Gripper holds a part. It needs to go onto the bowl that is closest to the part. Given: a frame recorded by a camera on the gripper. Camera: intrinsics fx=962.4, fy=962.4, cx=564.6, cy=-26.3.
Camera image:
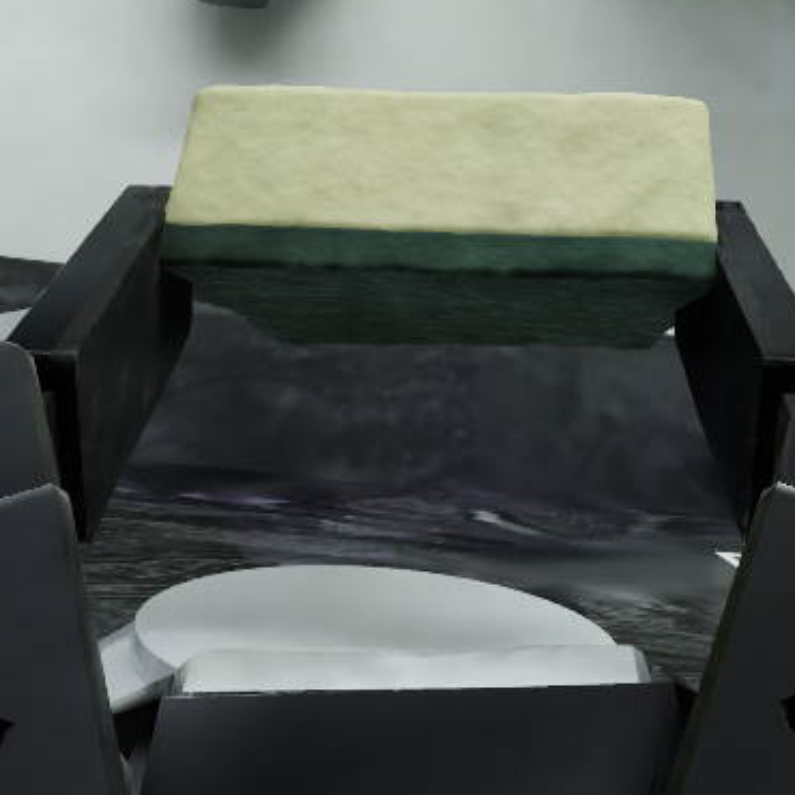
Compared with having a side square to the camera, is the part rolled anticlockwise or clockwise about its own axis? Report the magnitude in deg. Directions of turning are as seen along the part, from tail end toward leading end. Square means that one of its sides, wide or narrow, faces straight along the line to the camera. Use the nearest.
clockwise, 5°
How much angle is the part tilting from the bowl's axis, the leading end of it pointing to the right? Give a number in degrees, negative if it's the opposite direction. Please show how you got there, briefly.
Leading end at (447, 324)
20 mm back along its center line: (457, 192)
If it were straight, that would be at (466, 190)
The difference has a component of 8.7 px to the left
At about 6.27 px/mm, that's 8.7 / 6.27 = 1.4 mm
Its tail end leans asin(1.4 / 20) = 4° that way, so its leading end points to the right
=> +4
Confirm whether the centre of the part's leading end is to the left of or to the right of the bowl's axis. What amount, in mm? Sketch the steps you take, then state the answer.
Leading end at (447, 324), bowl at (385, 624)
Gap along the axis ≈ 38.1 mm
Pushed straight on, it lands at (406, 617)
Its miss has a component of 19.6 px to the right
Scale that way ≈ 7.42 px/mm
Offset = 19.6 / 7.42 = 2.6 mm
=> right, 2.6 mm
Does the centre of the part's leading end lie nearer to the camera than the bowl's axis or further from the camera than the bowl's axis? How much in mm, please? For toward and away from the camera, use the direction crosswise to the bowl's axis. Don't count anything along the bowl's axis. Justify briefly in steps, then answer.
Leading end at (447, 324), bowl at (385, 624)
Gap along the axis ≈ 38.1 mm
Pushed straight on, it lands at (406, 617)
Its miss has a component of 9.3 px further from the camera
Scale that way ≈ 2.13 px/mm
Offset = 9.3 / 2.13 = 4.4 mm
=> further, 4.4 mm
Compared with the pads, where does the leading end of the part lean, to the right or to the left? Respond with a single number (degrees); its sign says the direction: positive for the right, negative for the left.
-1
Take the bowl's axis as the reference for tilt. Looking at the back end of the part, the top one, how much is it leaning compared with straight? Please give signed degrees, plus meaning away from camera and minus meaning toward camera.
+7°
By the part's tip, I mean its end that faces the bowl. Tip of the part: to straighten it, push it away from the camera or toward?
Away
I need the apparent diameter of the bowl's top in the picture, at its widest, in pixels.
487 px
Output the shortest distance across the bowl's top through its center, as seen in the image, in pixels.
146 px
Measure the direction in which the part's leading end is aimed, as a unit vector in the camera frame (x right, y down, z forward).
[-0.02, 0.89, -0.45]
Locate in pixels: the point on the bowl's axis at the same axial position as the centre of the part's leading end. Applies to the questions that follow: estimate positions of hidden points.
(429, 321)
